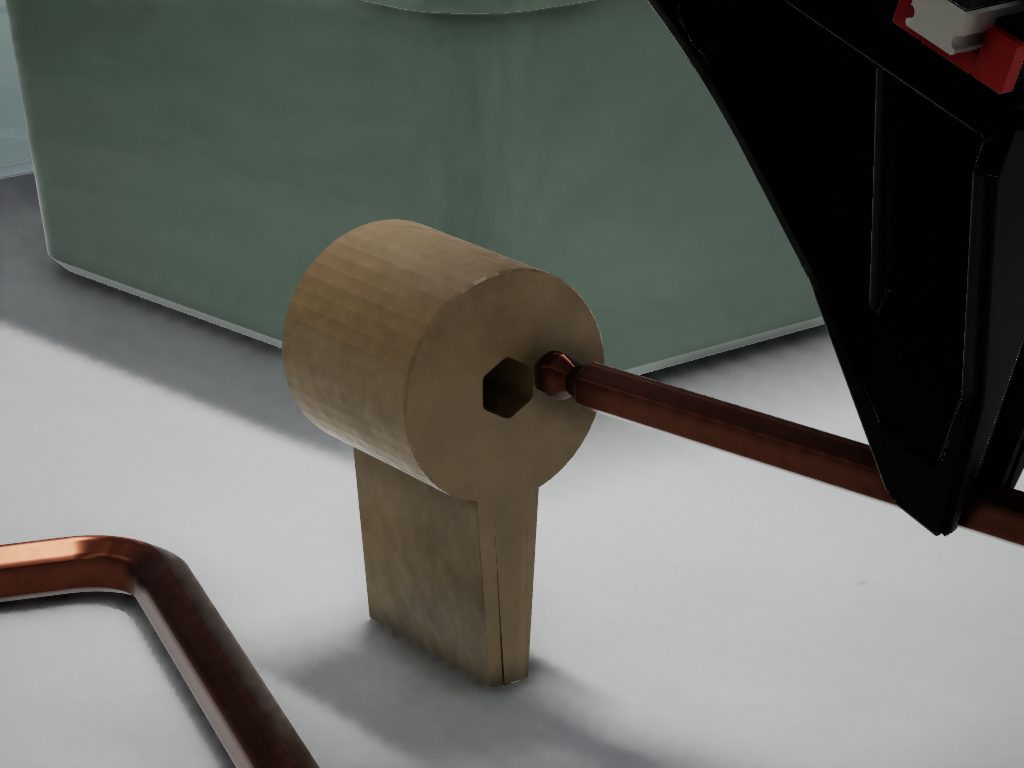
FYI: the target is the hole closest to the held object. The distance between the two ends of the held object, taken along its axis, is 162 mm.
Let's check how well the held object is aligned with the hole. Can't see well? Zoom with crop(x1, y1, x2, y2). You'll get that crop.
crop(440, 220, 670, 450)
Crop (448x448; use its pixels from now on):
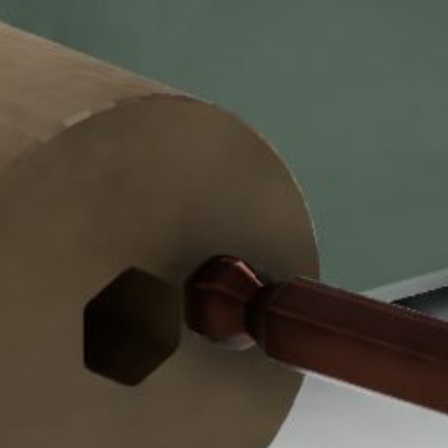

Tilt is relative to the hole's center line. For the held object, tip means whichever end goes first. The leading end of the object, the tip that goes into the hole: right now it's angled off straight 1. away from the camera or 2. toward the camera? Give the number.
2

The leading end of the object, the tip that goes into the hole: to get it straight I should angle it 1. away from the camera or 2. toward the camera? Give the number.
1

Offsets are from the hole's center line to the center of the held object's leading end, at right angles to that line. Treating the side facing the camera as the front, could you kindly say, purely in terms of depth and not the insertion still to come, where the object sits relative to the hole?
Behind it

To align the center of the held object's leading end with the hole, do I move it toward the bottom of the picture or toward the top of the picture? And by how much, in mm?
down, 5.2 mm

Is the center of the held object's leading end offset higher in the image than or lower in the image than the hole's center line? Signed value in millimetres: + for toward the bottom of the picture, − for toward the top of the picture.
-5.2

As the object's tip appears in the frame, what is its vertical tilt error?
Tip tilted down

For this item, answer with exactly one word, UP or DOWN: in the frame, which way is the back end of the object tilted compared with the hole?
UP
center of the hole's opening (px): (132, 327)
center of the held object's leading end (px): (199, 292)
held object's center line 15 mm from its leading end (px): (314, 328)
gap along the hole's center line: 2.5 mm
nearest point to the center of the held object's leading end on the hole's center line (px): (148, 334)
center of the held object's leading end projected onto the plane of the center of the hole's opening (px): (183, 285)
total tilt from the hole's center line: 7 deg
